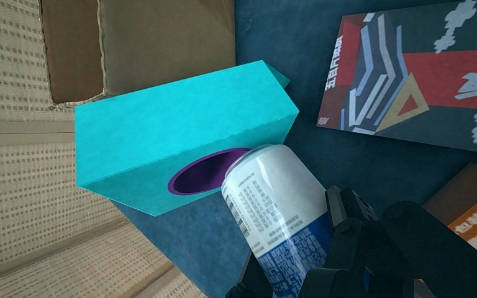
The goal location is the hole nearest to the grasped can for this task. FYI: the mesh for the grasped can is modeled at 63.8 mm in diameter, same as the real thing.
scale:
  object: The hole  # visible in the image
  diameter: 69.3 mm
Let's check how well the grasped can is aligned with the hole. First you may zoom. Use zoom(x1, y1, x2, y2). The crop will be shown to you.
zoom(110, 48, 360, 298)
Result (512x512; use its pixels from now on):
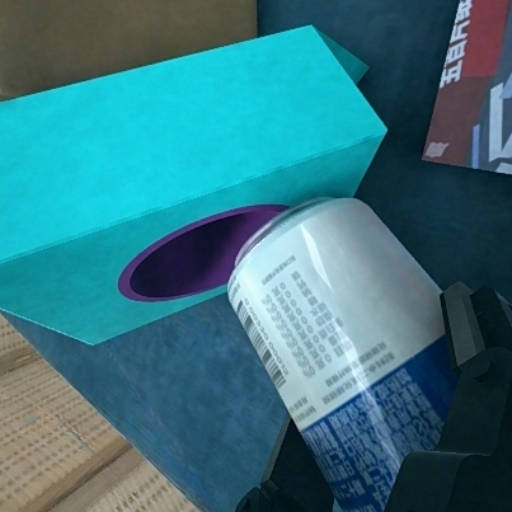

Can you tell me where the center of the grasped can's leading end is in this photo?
(288, 237)

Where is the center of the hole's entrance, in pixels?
(217, 258)

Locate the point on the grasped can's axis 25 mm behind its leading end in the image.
(324, 290)

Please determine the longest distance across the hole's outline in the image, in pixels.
175

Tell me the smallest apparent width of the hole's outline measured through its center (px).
61

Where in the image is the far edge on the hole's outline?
(232, 278)

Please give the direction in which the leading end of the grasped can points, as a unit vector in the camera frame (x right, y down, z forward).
[-0.50, -0.73, 0.47]

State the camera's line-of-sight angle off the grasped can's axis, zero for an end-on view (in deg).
68

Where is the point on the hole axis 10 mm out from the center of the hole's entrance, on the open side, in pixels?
(225, 280)

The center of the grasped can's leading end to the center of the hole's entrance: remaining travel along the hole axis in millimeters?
5.7 mm

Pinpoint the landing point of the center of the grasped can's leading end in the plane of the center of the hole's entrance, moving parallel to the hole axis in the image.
(282, 225)

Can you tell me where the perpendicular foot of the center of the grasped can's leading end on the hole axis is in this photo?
(221, 271)

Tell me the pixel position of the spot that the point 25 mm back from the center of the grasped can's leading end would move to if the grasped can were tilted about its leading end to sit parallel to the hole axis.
(316, 295)

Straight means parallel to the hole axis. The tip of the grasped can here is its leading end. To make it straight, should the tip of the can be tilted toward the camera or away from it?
The tip should be tilted 4° toward the camera.

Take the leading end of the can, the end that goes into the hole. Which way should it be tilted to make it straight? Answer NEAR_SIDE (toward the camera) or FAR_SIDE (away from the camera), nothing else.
NEAR_SIDE

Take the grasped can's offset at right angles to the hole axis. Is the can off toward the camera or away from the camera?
toward the camera

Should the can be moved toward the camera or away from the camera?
away from the camera
